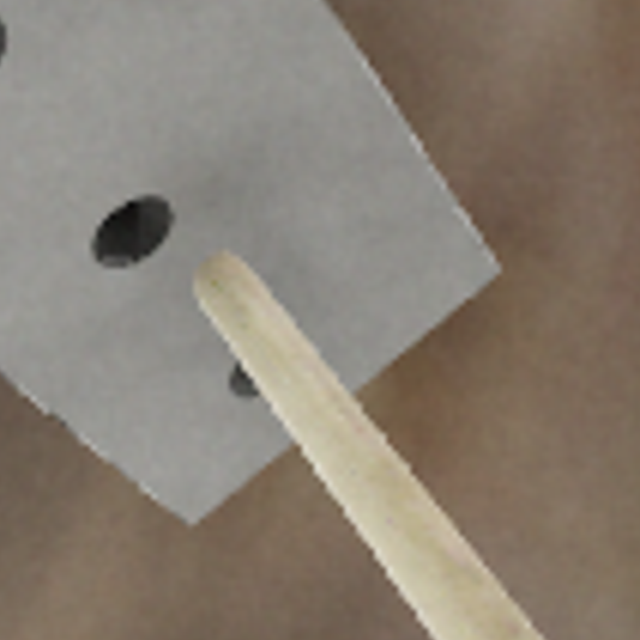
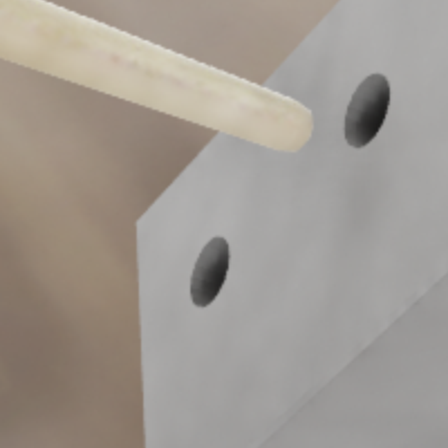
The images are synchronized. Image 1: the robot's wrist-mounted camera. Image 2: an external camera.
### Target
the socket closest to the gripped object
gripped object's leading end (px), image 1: (210, 266)
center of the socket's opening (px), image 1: (133, 232)
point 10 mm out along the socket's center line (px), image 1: (187, 306)
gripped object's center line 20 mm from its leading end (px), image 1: (324, 419)
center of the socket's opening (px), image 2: (366, 110)
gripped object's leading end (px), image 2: (306, 132)
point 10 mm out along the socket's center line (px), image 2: (288, 80)
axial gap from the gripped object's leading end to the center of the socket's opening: 6 mm
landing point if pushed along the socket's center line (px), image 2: (356, 150)
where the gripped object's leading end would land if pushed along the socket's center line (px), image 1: (175, 219)
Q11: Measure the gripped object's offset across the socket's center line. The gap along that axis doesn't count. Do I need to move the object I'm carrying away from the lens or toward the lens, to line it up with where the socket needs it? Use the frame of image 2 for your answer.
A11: I need to move it away from the lens.
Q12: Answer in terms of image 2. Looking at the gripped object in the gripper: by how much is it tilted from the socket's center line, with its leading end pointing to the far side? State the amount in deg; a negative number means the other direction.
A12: -0.5
